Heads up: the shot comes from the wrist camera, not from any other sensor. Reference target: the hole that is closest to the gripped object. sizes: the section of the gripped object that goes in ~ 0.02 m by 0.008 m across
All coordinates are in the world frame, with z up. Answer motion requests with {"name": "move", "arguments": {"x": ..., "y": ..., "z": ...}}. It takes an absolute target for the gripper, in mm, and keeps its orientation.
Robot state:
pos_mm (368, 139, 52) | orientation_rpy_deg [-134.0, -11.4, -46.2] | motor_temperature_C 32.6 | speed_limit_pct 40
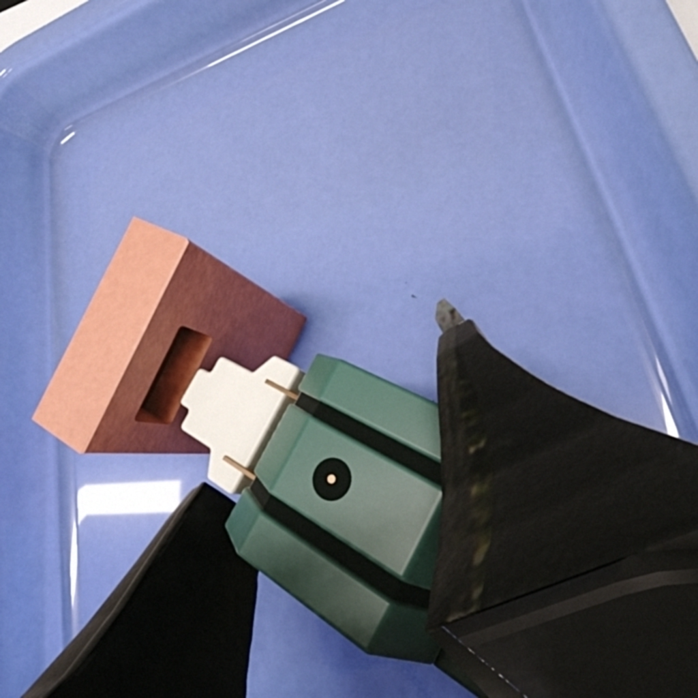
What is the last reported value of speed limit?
40%
